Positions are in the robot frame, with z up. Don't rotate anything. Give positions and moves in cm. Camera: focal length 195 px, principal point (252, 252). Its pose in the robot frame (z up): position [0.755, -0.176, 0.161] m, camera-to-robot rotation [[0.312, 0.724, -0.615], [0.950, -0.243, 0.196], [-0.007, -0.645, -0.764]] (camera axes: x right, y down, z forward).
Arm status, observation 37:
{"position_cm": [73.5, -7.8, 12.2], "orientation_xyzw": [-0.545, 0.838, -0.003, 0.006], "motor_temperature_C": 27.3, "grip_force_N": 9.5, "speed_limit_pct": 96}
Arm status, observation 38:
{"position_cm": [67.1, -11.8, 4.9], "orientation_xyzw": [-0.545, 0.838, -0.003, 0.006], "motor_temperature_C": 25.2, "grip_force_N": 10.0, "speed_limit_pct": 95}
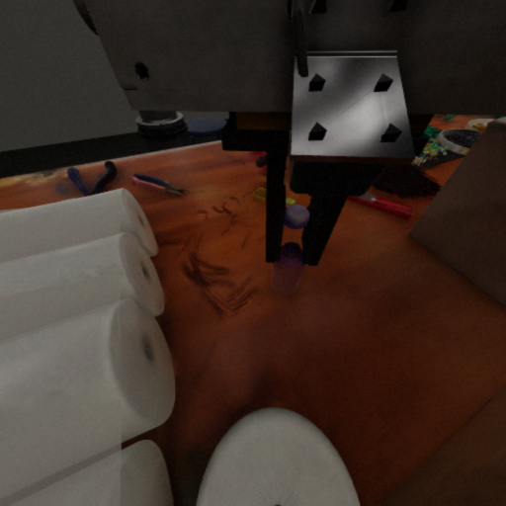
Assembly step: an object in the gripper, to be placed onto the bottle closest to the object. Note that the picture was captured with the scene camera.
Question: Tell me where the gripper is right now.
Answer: [67.1, -11.8, 4.9]

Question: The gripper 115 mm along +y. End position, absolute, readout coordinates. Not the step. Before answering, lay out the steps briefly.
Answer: Now at [67.1, -11.8, 4.9]
Move by [0.0, 11.5, 0.0]
x: 67.1 + 0.0 = 67.1
y: -11.8 + 11.5 = -0.3
z: 4.9 + 0.0 = 4.9
Final answer: [67.1, -0.3, 4.9]

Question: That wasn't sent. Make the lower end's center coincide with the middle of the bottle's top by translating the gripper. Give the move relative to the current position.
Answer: [1.0, -0.4, -1.8]
